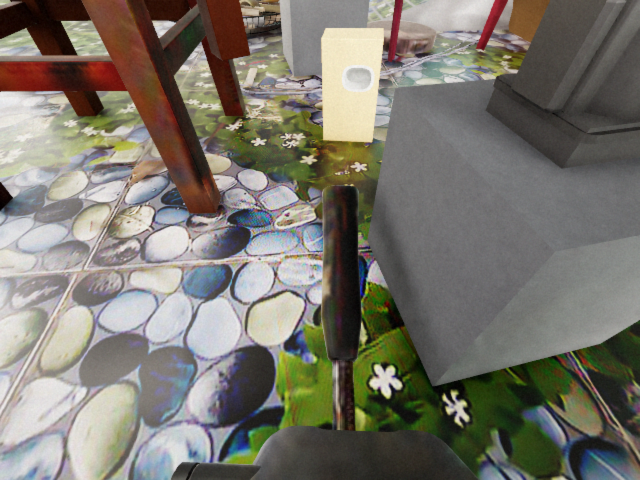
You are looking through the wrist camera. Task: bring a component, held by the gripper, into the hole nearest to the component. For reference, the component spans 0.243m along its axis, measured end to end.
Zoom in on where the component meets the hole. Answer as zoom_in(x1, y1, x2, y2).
zoom_in(210, 20, 510, 320)
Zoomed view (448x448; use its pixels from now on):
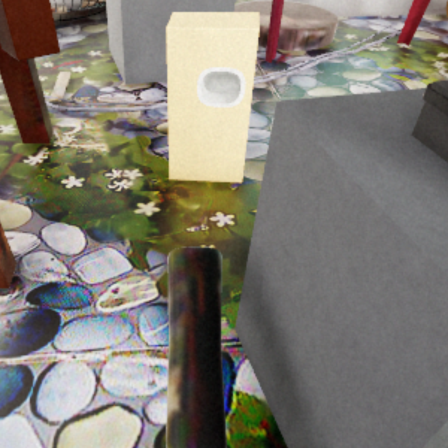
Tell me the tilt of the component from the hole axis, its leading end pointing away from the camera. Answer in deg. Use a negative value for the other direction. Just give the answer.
-13
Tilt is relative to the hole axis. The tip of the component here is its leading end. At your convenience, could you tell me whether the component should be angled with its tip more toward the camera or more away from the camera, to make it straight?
Away
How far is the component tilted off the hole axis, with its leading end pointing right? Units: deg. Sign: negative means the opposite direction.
-6
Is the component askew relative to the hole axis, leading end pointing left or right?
left
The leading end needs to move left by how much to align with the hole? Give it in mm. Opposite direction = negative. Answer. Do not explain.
-2.4
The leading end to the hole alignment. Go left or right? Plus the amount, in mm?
2.4 mm right
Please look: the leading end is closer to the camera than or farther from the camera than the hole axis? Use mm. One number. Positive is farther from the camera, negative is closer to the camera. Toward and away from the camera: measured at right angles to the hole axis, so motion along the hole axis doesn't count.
+12.6
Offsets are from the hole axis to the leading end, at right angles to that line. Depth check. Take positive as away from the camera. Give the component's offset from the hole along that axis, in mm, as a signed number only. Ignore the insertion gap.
+12.6
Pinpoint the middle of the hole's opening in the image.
(221, 87)
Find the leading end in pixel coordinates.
(194, 257)
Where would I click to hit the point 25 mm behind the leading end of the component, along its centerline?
(195, 296)
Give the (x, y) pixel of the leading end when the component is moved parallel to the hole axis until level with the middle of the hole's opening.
(216, 103)
